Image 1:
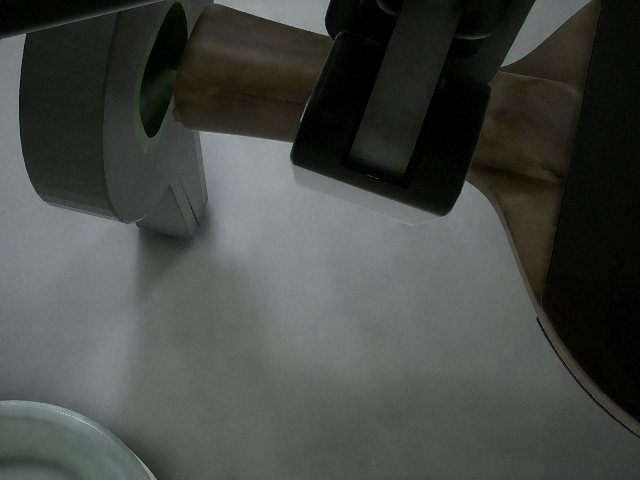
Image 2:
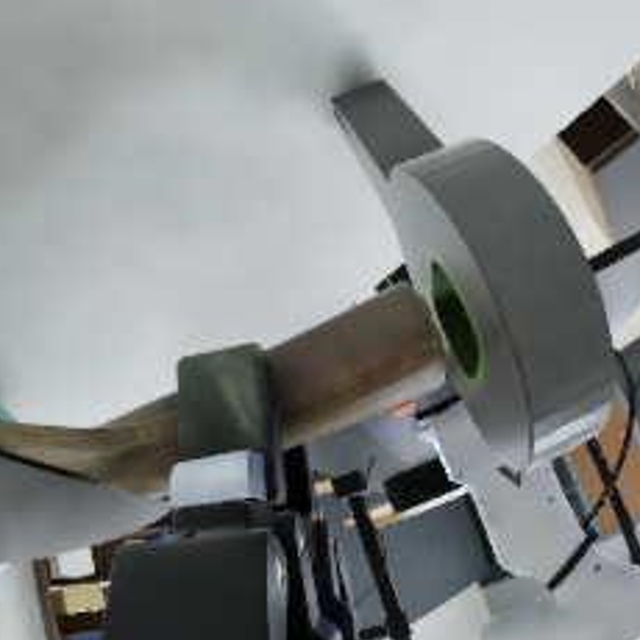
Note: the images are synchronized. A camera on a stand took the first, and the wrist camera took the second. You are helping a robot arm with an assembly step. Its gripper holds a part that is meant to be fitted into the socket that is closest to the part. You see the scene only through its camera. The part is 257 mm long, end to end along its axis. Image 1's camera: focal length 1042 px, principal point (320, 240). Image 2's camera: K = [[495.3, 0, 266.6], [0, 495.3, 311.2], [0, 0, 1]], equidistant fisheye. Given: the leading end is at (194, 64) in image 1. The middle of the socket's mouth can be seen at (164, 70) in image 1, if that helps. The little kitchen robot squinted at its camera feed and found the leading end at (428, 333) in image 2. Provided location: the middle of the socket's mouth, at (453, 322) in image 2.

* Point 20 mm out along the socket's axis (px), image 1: (237, 86)
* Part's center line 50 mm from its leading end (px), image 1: (376, 101)
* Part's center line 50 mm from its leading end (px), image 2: (256, 409)
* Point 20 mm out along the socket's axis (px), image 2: (382, 353)
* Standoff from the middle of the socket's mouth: 6.3 mm
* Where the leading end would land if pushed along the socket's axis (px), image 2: (449, 323)
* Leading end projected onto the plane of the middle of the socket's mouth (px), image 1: (171, 59)
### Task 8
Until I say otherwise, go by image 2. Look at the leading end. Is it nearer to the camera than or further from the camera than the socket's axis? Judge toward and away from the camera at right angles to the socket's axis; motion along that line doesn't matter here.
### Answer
Further
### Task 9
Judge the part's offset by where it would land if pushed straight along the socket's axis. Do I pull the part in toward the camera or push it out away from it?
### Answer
Pull it in toward the camera, 5.3 mm.
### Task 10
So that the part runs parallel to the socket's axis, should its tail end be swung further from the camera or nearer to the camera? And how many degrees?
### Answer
Further, 1°
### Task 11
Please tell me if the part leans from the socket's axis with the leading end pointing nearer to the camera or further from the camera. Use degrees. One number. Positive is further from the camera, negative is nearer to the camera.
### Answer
+1
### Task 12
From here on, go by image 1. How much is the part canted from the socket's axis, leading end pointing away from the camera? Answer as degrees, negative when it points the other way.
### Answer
+2
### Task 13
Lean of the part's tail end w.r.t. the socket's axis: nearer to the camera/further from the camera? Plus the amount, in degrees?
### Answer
Nearer, 2°
